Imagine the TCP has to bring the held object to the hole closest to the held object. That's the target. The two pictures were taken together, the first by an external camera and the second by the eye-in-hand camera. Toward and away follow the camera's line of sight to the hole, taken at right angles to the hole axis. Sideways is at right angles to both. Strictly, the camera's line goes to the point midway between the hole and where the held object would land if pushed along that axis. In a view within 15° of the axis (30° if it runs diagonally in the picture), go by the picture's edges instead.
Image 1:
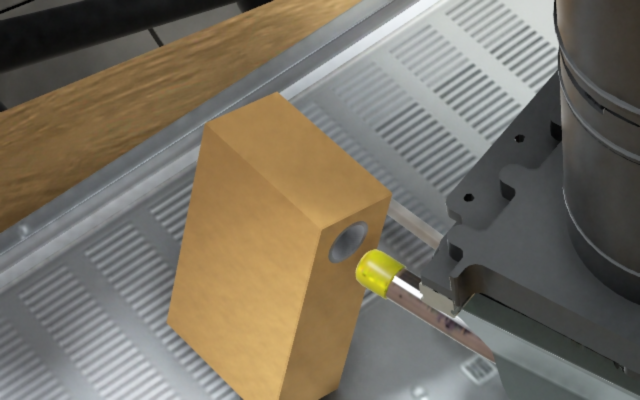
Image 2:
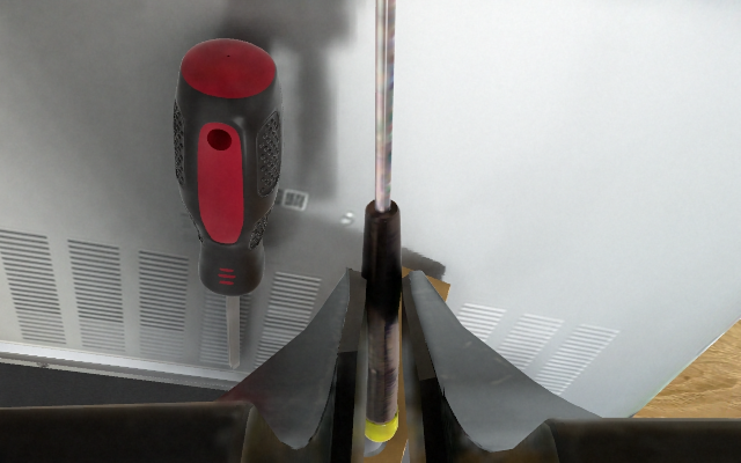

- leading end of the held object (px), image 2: (379, 428)

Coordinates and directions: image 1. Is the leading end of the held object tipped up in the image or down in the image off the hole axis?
down

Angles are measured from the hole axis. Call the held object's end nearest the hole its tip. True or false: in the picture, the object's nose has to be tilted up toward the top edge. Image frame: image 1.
True
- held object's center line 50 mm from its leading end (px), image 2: (381, 321)
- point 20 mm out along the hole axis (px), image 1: (398, 287)
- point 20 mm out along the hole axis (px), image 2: (378, 401)
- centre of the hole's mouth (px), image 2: (364, 433)
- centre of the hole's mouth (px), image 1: (348, 242)
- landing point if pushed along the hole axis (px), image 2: (372, 441)
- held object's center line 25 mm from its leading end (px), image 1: (440, 310)
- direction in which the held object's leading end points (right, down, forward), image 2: [0.00, 0.70, 0.71]

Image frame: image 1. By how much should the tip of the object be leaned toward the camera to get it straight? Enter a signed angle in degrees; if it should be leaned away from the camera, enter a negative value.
-7°

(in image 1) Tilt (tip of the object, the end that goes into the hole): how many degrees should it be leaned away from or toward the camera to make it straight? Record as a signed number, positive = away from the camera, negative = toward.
7°

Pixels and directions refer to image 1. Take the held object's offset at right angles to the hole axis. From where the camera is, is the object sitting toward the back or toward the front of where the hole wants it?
front

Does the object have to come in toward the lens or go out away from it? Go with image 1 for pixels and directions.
out
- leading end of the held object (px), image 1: (363, 263)
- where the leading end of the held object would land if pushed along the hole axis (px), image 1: (341, 242)

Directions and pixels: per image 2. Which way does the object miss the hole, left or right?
right

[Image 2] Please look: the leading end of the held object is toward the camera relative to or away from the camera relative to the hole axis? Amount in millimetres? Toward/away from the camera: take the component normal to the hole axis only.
toward, 1 mm

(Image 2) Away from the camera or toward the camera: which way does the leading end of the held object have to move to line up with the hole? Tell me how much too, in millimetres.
away, 1 mm
